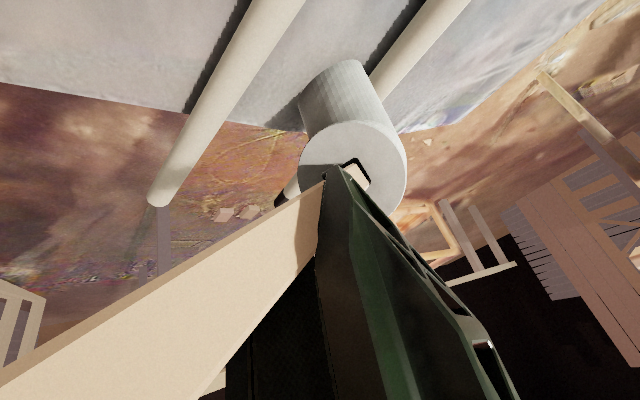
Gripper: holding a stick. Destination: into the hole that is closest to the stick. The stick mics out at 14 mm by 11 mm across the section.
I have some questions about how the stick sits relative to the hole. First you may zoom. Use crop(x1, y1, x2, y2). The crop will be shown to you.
crop(280, 140, 400, 260)
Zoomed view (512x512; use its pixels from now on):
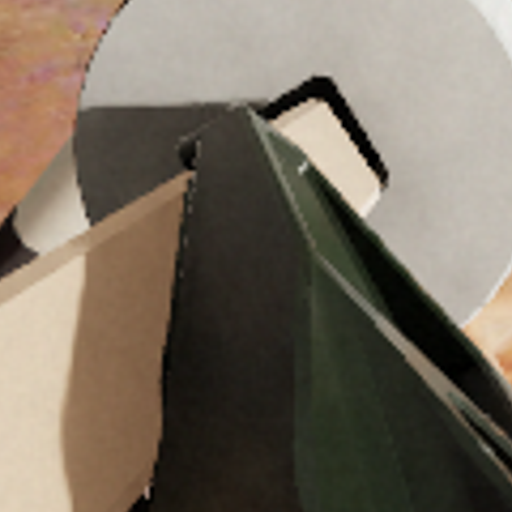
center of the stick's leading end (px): [291, 184]
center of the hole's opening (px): [291, 166]
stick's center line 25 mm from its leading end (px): [207, 254]
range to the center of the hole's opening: 10.7 cm
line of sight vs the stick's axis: 18 degrees
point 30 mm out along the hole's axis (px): [204, 265]
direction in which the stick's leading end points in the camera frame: [0.34, -0.26, 0.90]
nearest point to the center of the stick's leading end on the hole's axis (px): [285, 172]
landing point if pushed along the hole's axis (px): [296, 178]
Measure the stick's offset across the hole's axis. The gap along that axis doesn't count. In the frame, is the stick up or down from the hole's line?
It's down from the line in the frame.
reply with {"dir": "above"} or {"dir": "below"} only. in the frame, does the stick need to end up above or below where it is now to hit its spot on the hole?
{"dir": "above"}
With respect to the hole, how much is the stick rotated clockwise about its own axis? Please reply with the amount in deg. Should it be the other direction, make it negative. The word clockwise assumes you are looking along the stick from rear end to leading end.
-4
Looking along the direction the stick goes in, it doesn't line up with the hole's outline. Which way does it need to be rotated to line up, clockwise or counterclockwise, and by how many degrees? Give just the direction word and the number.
clockwise 4
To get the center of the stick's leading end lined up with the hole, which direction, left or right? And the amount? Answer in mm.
1 mm left
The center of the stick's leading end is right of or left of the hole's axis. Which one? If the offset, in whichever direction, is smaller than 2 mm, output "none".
none
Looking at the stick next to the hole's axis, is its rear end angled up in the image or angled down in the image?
up
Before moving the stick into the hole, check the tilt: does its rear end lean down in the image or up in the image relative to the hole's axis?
up
